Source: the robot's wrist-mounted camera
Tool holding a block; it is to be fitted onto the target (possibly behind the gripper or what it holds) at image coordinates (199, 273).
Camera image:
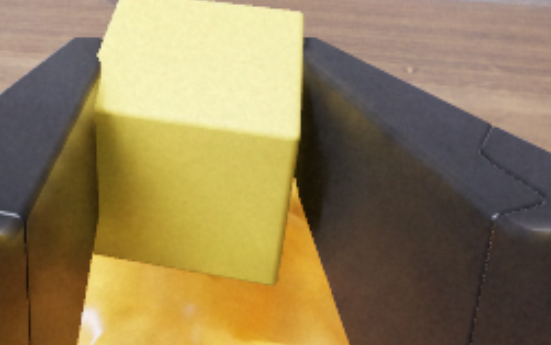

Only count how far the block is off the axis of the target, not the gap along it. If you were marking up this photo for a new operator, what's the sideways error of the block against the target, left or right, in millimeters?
Left, 1.7 mm
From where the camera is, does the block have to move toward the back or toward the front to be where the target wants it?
front
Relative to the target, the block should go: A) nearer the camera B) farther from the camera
A
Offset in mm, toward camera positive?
-2.9 mm
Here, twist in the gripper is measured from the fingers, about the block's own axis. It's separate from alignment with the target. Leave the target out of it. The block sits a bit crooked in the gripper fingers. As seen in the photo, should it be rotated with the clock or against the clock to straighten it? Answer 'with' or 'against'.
against
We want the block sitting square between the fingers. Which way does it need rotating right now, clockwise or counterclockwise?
It needs rotating counterclockwise, by 12.3°.
